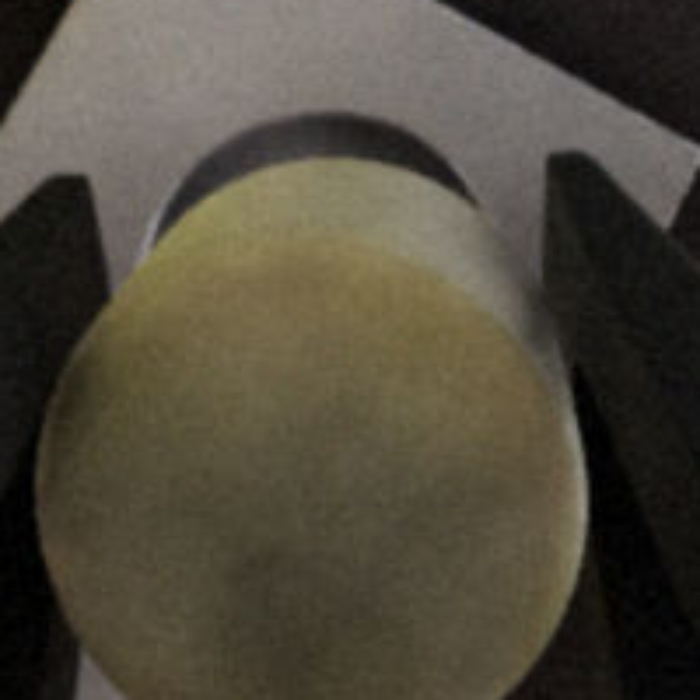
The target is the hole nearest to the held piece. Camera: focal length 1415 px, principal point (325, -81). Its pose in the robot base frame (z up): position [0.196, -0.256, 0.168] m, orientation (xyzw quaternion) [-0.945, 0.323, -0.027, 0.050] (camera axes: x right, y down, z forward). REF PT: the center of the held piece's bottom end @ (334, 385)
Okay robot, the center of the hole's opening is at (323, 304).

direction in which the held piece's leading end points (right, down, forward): [0.09, -0.03, 1.00]
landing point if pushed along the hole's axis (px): (324, 307)
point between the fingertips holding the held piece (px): (321, 226)
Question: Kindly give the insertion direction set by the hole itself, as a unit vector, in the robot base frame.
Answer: [0.00, 0.00, -1.00]
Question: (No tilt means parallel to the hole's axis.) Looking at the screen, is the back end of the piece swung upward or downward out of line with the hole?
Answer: downward
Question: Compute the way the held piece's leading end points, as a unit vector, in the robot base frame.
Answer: [0.17, 0.05, -0.98]
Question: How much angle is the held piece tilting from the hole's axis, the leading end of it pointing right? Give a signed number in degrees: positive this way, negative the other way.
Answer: +6
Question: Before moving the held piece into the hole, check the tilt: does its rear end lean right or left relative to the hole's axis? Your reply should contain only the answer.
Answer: left
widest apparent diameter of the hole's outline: 395 px
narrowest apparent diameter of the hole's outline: 379 px
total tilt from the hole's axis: 10°
